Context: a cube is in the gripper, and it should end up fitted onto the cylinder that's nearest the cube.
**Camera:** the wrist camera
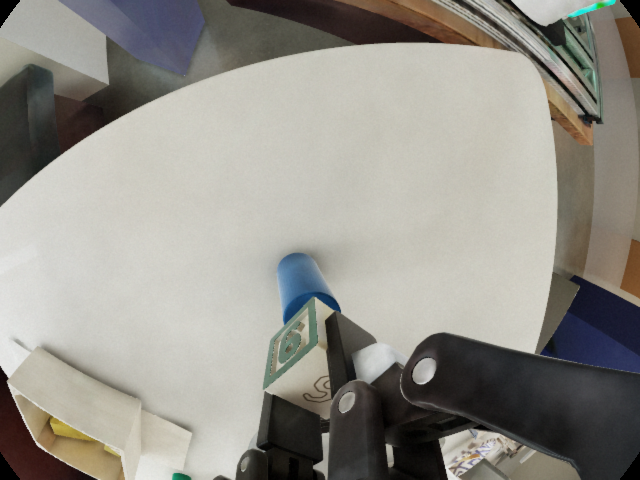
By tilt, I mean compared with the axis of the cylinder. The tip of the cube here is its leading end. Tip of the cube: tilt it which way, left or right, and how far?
8° to the left
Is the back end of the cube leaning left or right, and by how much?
Left, 8°
